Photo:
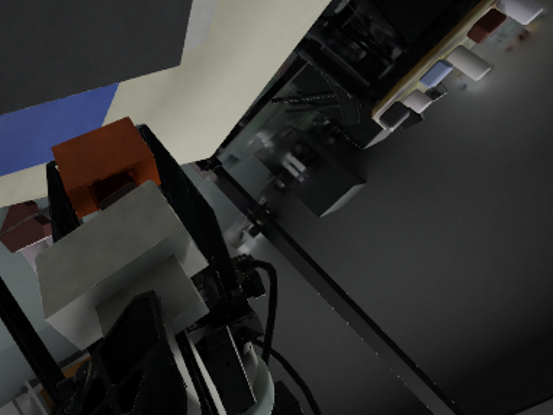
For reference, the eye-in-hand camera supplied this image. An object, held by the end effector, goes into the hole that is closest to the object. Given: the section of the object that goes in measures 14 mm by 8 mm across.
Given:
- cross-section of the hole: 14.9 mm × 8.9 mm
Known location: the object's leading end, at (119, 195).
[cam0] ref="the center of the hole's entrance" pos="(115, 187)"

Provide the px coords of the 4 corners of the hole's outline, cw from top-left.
(89, 186), (133, 168), (140, 189), (98, 206)

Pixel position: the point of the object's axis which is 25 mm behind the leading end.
(140, 238)

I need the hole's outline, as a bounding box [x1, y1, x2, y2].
[89, 168, 140, 206]

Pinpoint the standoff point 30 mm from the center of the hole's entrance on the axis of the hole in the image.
(142, 247)

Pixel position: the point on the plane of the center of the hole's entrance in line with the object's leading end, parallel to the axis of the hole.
(117, 192)

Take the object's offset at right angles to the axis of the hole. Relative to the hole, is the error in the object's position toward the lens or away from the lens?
Away from the lens

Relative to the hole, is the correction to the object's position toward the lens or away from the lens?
Toward the lens

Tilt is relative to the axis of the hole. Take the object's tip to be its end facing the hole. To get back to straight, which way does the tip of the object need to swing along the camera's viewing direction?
Toward the camera

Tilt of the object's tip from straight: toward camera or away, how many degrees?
Away, 7°

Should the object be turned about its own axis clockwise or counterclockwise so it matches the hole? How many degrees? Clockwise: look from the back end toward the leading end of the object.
14 degrees clockwise

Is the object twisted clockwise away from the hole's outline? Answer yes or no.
No

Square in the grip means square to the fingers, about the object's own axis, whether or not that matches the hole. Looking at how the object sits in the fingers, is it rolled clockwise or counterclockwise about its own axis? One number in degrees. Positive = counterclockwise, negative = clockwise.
-1

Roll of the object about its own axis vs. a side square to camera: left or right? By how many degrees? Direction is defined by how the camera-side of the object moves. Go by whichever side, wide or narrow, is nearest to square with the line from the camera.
10 degrees left
